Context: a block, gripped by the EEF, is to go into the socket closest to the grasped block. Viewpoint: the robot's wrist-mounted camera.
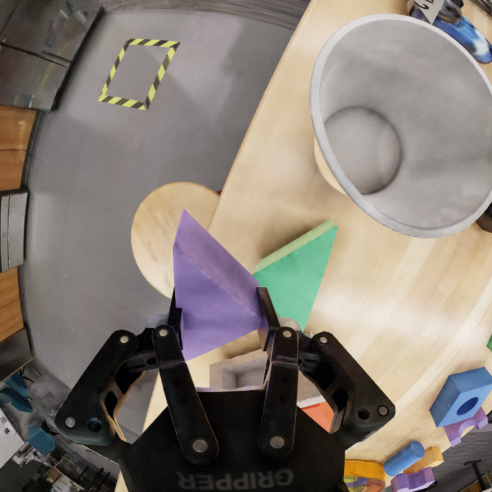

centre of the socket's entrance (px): (255, 378)
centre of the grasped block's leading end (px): (219, 324)
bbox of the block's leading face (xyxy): [182, 281, 268, 363]
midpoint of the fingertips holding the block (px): (221, 293)
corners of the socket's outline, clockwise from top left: (221, 368), (289, 348), (297, 388), (223, 404)
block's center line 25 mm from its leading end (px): (194, 307)
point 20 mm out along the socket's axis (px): (244, 373)
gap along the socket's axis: 75.5 mm
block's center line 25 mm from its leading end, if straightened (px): (196, 308)
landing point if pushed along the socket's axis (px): (268, 355)
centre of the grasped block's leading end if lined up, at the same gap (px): (201, 353)
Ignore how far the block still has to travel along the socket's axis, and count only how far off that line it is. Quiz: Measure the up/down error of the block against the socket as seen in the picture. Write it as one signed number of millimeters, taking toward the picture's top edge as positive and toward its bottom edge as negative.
+24.9 mm
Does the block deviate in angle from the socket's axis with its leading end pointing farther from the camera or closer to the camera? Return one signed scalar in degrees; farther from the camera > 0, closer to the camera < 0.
-4.9
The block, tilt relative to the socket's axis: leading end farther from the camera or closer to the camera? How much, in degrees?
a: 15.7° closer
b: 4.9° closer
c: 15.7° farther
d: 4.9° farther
b
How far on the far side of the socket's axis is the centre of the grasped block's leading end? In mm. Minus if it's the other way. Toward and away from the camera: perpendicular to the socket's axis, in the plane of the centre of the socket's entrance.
-0.5
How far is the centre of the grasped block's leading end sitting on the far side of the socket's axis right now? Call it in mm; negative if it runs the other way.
-0.5
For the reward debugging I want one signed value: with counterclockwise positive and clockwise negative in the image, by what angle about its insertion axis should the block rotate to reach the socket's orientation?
-4.2°
